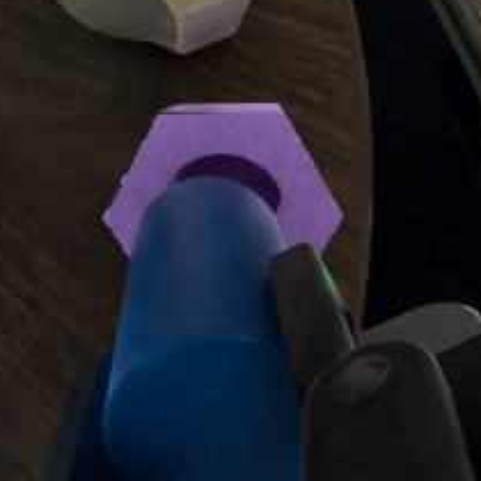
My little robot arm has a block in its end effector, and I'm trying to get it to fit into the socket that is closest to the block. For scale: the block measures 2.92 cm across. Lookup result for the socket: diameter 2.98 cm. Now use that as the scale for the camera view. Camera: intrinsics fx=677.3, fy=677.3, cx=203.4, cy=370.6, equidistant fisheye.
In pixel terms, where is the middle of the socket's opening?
(222, 216)
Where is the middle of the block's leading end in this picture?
(207, 246)
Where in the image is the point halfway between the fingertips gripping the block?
(221, 353)
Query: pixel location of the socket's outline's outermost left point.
(158, 215)
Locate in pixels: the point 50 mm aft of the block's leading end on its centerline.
(218, 392)
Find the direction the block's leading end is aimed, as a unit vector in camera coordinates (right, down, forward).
[-0.02, -0.55, 0.83]
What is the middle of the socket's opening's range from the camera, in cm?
15.9 cm
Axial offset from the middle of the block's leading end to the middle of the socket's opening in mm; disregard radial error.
Can't tell exactly from nearly end-on: probably 19 to 36 mm. A side view would settle it.
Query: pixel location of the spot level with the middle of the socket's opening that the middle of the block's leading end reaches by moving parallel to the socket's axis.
(215, 219)
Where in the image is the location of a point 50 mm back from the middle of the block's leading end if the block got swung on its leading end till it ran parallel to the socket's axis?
(180, 343)
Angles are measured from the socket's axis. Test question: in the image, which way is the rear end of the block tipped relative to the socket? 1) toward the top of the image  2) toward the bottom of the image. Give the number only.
2
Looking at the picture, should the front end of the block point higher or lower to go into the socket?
lower
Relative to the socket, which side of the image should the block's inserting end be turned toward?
Right
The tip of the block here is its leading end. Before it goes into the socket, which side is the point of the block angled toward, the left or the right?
It's angled toward the left.
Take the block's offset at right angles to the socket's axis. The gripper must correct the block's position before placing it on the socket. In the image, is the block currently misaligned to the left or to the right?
To the left
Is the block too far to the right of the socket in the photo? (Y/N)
N
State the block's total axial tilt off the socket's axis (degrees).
10°
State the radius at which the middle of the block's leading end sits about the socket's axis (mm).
2 mm
